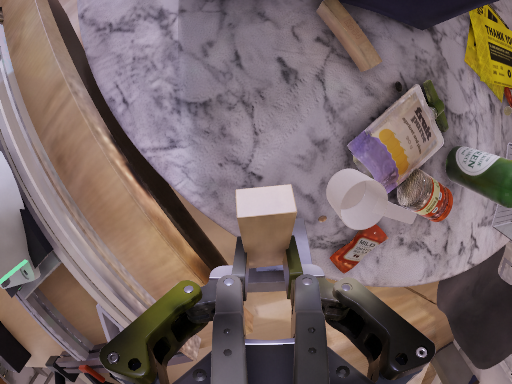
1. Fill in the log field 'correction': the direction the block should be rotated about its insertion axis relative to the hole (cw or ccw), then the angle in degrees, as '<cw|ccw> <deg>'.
cw 3.9

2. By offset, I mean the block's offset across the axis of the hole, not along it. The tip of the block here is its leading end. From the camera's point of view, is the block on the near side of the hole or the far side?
The near side.

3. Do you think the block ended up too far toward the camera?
Yes

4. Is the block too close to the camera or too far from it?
Too close

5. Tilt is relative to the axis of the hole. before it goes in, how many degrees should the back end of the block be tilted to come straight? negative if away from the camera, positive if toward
-12.2°

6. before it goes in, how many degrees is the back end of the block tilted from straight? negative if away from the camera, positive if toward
+12.2°

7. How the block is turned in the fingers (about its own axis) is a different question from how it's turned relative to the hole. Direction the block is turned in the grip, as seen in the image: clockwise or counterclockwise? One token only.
counterclockwise

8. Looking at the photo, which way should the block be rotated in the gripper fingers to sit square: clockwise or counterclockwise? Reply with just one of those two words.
clockwise

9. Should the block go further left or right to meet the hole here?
right
